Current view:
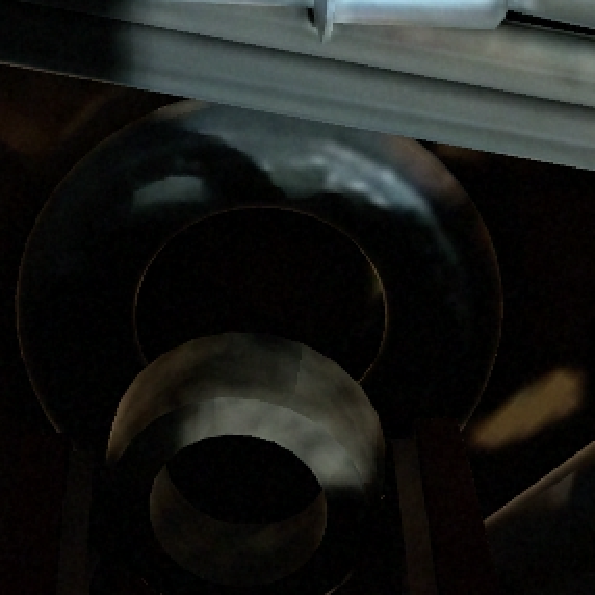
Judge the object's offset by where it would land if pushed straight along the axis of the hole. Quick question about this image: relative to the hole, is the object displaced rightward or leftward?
It's displaced leftward.
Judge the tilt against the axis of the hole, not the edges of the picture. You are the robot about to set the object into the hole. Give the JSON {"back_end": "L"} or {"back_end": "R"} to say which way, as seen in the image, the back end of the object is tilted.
{"back_end": "L"}
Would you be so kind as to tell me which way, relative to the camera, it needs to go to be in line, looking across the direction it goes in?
Away from the camera
